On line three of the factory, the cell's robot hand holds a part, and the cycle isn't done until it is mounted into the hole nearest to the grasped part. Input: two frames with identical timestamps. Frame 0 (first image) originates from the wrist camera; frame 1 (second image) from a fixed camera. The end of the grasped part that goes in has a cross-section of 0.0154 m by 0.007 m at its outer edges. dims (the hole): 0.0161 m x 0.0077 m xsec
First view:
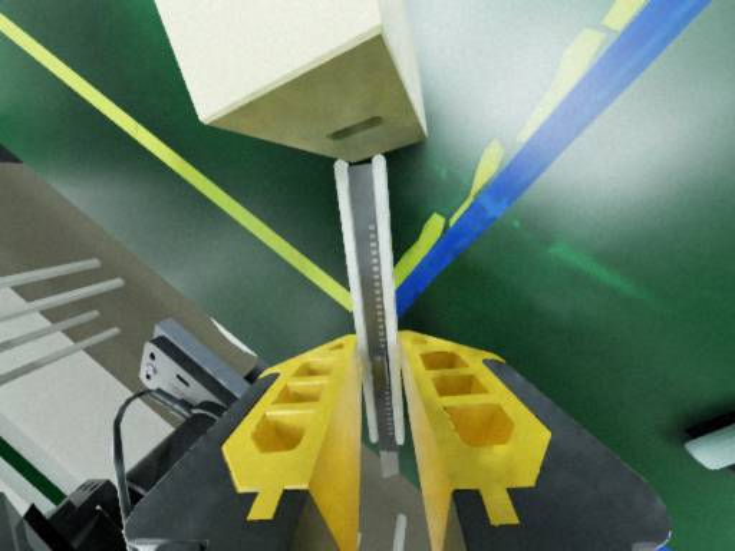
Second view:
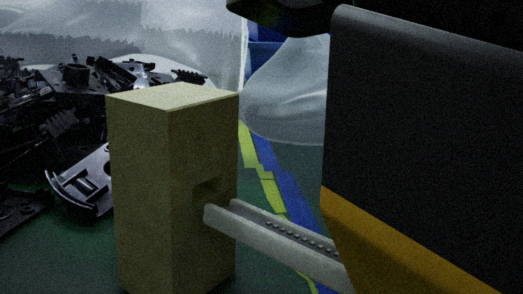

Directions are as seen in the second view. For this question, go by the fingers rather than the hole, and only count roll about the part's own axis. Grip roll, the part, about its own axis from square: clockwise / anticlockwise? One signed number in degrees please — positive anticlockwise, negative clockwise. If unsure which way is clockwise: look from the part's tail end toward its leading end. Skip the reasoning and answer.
7.2
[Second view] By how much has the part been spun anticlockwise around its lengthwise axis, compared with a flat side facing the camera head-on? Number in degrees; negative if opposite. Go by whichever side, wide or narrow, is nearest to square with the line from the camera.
26.5
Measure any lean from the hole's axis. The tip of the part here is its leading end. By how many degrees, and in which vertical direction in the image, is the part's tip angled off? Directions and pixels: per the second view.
3.0° up
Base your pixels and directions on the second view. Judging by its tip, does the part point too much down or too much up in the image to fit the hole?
up
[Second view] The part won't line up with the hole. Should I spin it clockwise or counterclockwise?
Spin it 9.8° counterclockwise.
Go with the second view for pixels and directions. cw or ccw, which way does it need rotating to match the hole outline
ccw
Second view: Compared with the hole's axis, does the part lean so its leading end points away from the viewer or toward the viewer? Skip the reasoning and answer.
Away
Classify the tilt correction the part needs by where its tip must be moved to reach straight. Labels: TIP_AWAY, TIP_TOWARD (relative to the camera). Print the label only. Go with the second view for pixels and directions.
TIP_TOWARD
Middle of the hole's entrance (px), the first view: [355, 129]
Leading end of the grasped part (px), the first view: [359, 158]
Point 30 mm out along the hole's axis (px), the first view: [377, 236]
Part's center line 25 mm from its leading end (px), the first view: [367, 240]
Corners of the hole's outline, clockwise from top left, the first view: [323, 136], [378, 114], [386, 122], [335, 141]
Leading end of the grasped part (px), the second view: [218, 209]
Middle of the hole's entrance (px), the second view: [208, 190]
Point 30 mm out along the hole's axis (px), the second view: [280, 216]
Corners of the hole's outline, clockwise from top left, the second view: [192, 187], [223, 173], [223, 192], [192, 208]
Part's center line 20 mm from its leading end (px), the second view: [262, 230]
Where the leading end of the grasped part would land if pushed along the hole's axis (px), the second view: [204, 204]
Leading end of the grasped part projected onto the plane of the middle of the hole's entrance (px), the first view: [354, 135]
